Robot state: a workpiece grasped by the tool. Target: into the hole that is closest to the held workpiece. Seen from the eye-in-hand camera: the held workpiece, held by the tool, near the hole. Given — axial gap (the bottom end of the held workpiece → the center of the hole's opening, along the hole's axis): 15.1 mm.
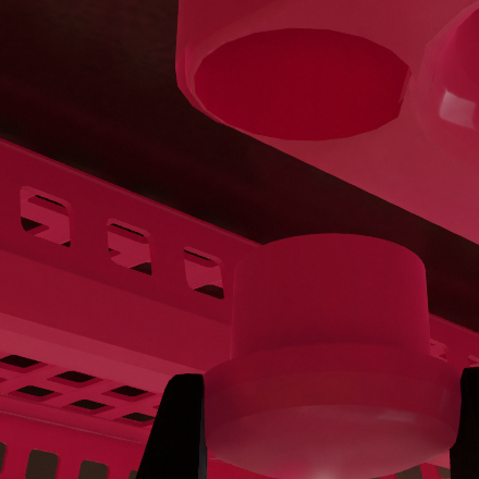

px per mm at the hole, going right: 9.3
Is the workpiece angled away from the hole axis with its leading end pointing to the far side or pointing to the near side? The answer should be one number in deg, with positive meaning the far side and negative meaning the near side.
2
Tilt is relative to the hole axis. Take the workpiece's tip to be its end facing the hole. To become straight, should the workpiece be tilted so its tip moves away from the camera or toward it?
It should be tilted so its tip moves toward the camera.
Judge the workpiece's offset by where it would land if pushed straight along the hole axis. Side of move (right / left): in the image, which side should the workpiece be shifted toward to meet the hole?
Left
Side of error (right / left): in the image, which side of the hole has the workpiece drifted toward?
Right
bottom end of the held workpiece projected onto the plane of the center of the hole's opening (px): [330, 157]
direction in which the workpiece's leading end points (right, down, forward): [-0.04, -0.90, 0.44]
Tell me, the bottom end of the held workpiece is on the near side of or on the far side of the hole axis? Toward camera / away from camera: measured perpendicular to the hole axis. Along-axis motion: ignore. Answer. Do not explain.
far side
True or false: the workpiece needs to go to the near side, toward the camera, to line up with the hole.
True
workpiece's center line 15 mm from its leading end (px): [331, 399]
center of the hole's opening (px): [306, 88]
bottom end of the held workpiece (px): [330, 274]
